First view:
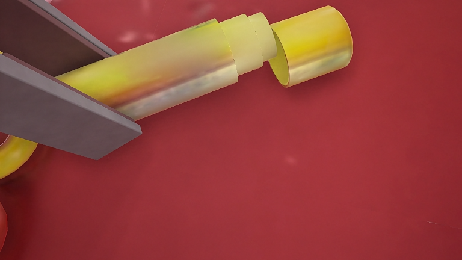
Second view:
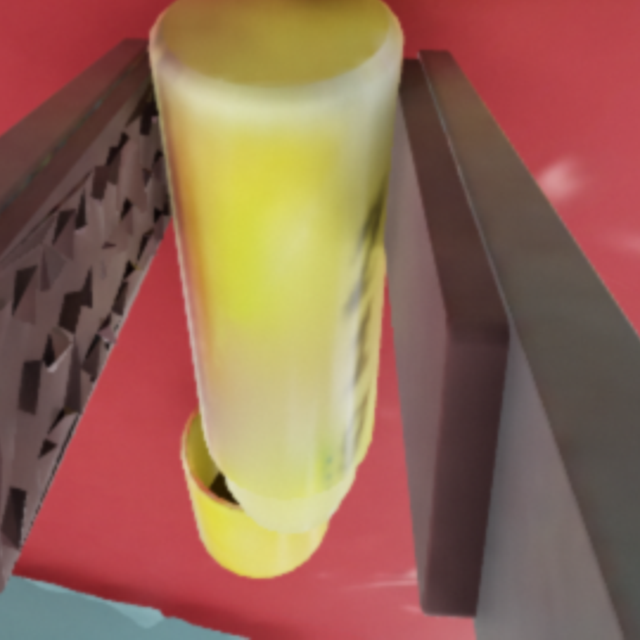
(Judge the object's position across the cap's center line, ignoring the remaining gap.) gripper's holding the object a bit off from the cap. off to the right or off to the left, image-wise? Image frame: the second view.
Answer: to the right
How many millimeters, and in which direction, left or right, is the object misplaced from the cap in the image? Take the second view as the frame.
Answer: 4.9 mm, right
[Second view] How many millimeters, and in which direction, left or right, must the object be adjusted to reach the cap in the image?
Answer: 4.9 mm, left
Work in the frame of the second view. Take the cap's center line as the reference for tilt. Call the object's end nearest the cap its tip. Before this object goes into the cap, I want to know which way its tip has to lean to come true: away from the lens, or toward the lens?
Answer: Away from the lens
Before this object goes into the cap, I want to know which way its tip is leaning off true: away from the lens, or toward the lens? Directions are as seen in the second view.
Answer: Toward the lens
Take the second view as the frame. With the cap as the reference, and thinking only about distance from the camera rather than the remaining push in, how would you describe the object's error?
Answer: Closer to the camera than the target
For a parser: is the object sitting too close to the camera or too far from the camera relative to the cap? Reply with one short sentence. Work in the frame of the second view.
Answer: It is too close to the camera.
